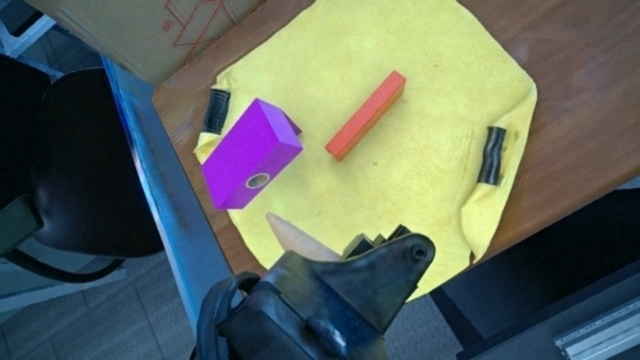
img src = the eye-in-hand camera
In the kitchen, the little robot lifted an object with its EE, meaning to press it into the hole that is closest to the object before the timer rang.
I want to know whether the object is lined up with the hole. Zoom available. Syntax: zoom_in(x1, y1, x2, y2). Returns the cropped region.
zoom_in(180, 150, 340, 310)
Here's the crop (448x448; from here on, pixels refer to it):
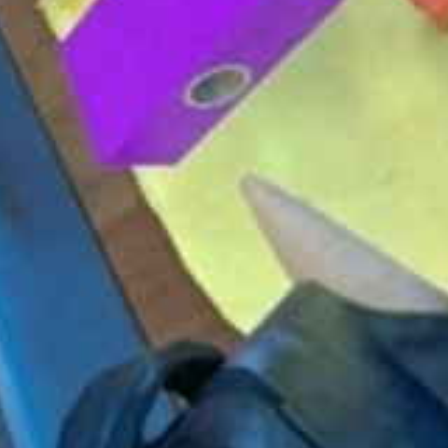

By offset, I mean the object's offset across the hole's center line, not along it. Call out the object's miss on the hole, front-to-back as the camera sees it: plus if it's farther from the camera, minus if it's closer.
-3.0 mm

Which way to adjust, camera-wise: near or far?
Far.

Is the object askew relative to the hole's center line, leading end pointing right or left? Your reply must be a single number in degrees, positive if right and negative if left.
-18

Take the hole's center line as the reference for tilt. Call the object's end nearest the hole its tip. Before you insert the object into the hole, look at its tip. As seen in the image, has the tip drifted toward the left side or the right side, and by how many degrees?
The left side, 18 degrees

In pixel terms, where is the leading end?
(244,177)

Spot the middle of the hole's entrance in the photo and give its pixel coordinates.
(218,86)

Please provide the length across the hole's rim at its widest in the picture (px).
58 px

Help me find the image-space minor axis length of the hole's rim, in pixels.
28 px

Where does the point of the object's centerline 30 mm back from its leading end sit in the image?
(328,267)

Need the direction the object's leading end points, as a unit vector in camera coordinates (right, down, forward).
[-0.70, -0.63, 0.33]

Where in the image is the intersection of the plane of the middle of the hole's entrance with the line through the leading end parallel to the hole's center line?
(204,86)

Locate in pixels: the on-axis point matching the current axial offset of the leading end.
(258,176)
